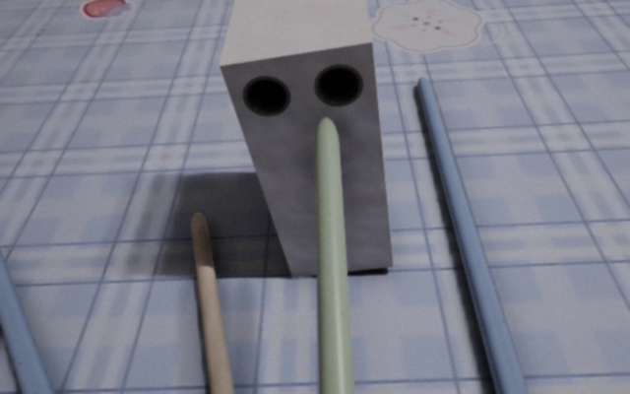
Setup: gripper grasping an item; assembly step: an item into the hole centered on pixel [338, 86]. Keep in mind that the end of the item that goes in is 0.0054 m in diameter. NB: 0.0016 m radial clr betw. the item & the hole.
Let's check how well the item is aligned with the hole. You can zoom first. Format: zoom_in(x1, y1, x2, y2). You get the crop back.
zoom_in(250, 20, 440, 210)
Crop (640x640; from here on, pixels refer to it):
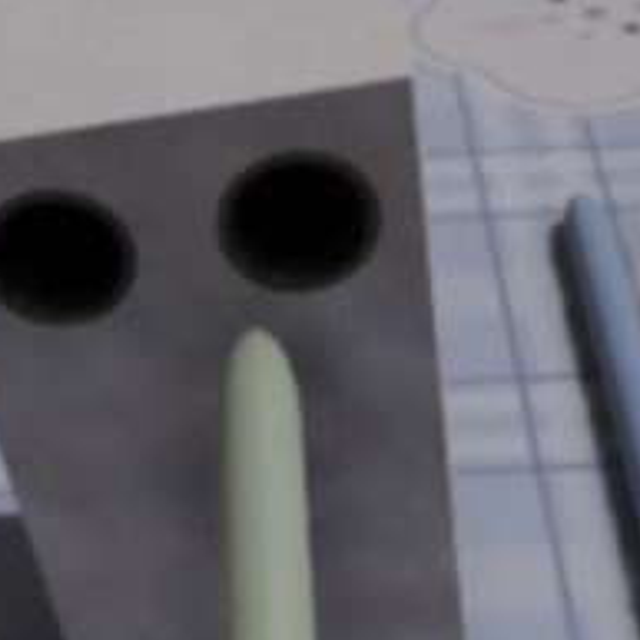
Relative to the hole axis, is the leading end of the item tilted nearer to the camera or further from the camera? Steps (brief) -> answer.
If it were straight, the item would be seen about 37° from end-on
It's seen about 50° from end-on
Its back end leans 50 - 37 = 13° further from the camera, so its leading end points nearer to the camera
=> nearer
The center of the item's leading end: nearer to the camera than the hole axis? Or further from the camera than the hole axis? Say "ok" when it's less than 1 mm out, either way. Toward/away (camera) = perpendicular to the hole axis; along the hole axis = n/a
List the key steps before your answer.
Leading end at [255, 333], hole at [298, 224]
Gap along the axis ≈ 1.6 mm
Pushed straight in, it lands at [254, 318]
Its miss has a component of 91.9 px further from the camera
Scale that way ≈ 13.12 px/mm
Offset = 91.9 / 13.12 = 7.0 mm
=> further
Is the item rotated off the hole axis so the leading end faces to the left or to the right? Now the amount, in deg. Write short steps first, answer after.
Leading end at [255, 333]
10 mm back along its center line: [260, 459]
If it were straight, that would be at [258, 432]
The difference has a component of 0.1 px to the right
At about 16.35 px/mm, that's 0.1 / 16.35 = 0.0 mm
Its back end leans asin(0.0 / 10) = 0° that way
=> 0°
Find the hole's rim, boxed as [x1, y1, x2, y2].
[228, 162, 368, 282]
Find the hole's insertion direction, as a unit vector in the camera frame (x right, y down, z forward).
[0.00, -0.71, 0.70]
